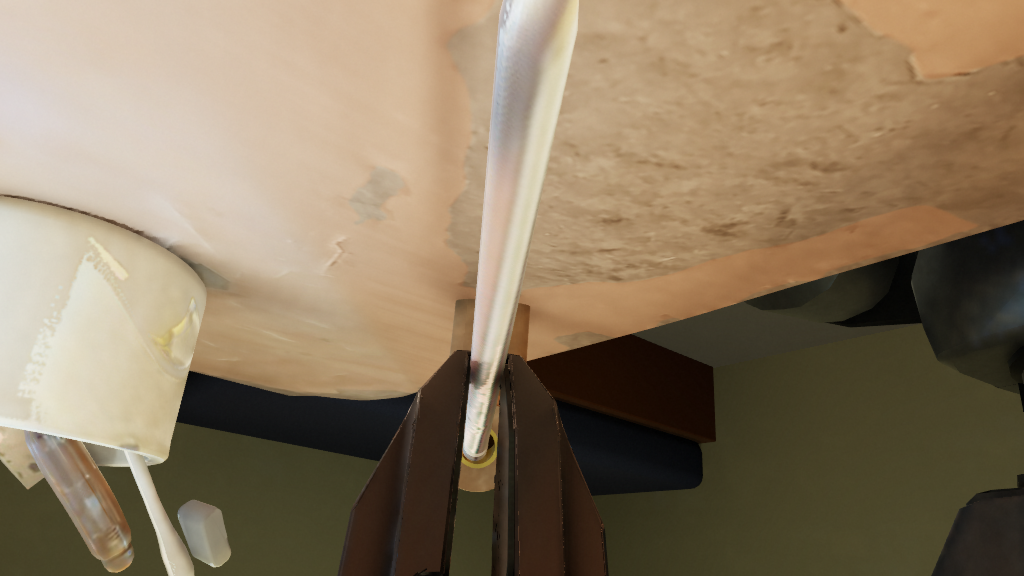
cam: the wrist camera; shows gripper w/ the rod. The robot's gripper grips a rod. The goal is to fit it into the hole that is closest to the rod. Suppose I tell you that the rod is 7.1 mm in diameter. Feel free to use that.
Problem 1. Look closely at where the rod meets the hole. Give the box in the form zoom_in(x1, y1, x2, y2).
zoom_in(410, 390, 530, 510)
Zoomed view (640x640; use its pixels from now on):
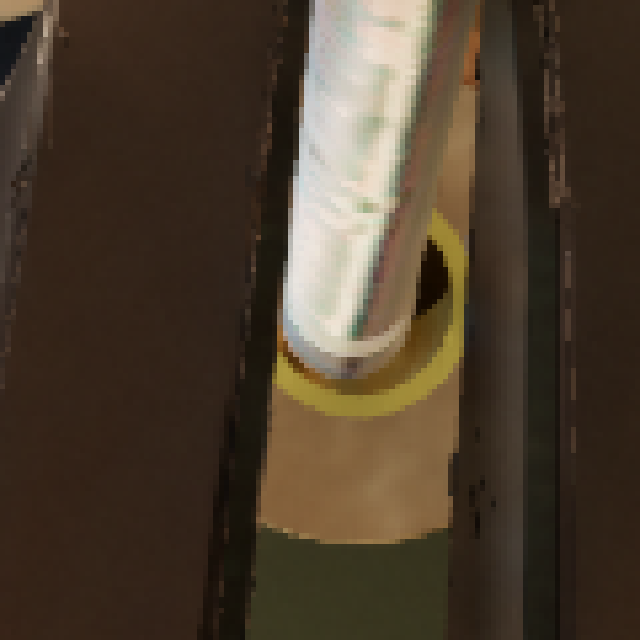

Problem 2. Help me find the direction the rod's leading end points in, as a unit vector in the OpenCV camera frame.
[-0.08, 0.43, 0.90]

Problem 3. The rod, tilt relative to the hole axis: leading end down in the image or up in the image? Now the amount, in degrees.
Down, 22°

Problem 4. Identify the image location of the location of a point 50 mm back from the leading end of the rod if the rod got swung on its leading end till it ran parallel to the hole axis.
[282, 517]

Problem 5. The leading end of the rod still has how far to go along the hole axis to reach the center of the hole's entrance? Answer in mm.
Can't tell exactly when looking along the axis: roughly 0 to 18 mm. A look from the side would settle it.

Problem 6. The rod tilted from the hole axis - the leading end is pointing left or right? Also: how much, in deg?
Left, 5°

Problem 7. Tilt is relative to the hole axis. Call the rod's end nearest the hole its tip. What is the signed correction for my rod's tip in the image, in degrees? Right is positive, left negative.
5°

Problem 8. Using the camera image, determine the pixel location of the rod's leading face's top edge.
[345, 247]

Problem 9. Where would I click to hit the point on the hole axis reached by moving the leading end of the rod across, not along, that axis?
[346, 341]

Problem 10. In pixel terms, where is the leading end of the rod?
[346, 312]

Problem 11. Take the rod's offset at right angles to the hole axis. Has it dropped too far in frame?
No

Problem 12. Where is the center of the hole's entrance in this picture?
[358, 299]

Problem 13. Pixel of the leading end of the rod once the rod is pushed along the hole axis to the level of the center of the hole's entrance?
[358, 272]
